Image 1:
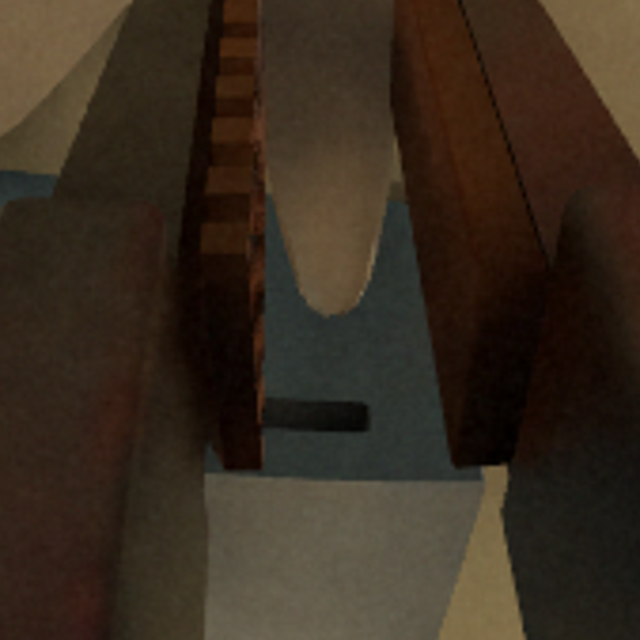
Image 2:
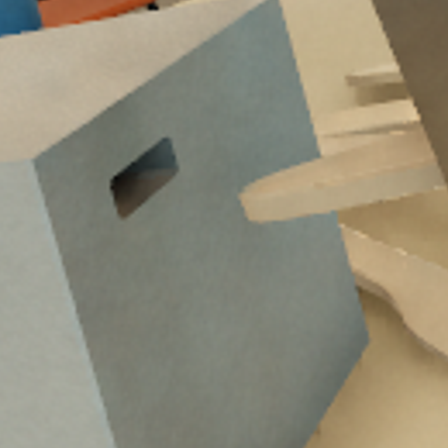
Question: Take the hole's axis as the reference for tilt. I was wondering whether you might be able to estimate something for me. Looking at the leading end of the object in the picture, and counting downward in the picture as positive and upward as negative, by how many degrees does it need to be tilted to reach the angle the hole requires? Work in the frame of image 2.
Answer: -9°

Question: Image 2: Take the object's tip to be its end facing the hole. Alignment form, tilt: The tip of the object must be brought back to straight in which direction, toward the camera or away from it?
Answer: The tip must be brought back 4° away from the camera.

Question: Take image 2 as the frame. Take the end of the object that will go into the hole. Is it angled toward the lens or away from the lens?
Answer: Toward the lens

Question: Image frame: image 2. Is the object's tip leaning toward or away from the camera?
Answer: It's leaning toward the camera.

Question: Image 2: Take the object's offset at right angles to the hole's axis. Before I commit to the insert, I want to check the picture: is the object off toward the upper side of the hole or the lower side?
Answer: It's off toward the lower side in the picture.
